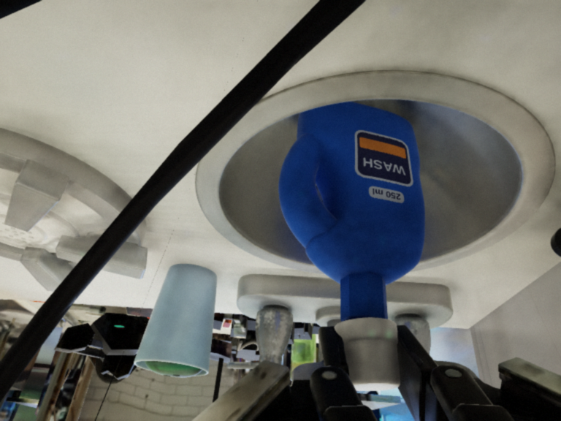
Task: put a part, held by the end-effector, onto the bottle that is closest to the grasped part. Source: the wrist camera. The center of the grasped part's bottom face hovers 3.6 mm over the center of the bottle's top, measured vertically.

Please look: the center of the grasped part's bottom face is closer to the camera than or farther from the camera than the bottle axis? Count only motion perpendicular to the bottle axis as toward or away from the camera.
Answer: Closer
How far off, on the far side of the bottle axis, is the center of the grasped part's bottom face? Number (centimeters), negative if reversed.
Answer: -0.59
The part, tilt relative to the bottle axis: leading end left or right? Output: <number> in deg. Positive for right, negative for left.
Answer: -4
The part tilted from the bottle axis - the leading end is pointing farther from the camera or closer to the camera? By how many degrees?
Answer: 1° closer
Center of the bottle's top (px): (364, 322)
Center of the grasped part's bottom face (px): (364, 326)
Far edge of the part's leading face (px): (365, 334)
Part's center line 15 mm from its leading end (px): (369, 365)
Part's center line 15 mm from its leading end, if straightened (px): (366, 365)
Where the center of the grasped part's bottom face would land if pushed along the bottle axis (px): (364, 317)
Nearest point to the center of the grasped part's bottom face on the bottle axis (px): (364, 330)
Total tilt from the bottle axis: 4°
